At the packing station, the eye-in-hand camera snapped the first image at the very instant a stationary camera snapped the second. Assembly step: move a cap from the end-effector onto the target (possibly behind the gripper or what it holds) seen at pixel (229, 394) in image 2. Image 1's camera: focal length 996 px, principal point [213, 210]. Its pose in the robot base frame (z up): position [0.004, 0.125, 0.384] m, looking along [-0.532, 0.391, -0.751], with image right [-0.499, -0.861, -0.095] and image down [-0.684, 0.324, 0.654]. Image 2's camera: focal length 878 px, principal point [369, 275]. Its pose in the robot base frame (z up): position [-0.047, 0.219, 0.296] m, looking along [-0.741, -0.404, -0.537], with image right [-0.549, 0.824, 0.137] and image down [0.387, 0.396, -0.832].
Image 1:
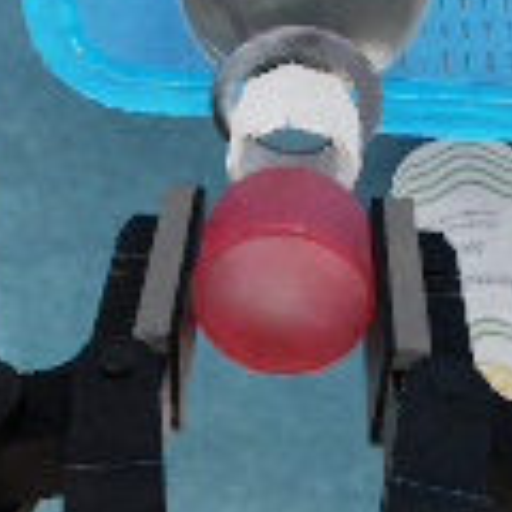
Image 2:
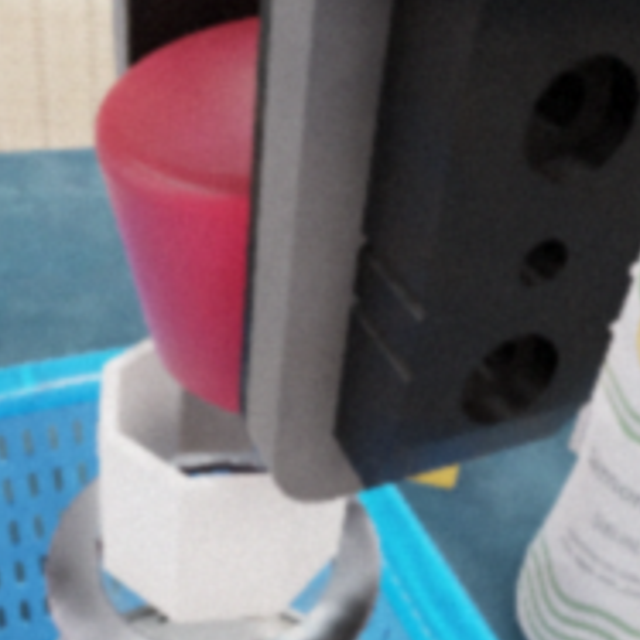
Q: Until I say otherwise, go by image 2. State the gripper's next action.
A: Swing the cap's rear end 11.4° right and 6.0° to the far side, pivoting on its leading end. Shift the cap 6.9 mm left and 2.9 mm to the near side. Then guide it straight on.
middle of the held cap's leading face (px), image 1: [286, 240]
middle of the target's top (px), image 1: [292, 173]
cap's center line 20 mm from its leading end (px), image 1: [282, 302]
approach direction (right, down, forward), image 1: [0.09, -0.65, 0.75]
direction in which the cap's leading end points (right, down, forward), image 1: [0.10, -0.47, 0.88]
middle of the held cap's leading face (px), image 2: [317, 295]
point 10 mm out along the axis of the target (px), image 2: [235, 305]
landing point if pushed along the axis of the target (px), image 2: [306, 380]
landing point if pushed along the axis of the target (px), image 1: [289, 204]
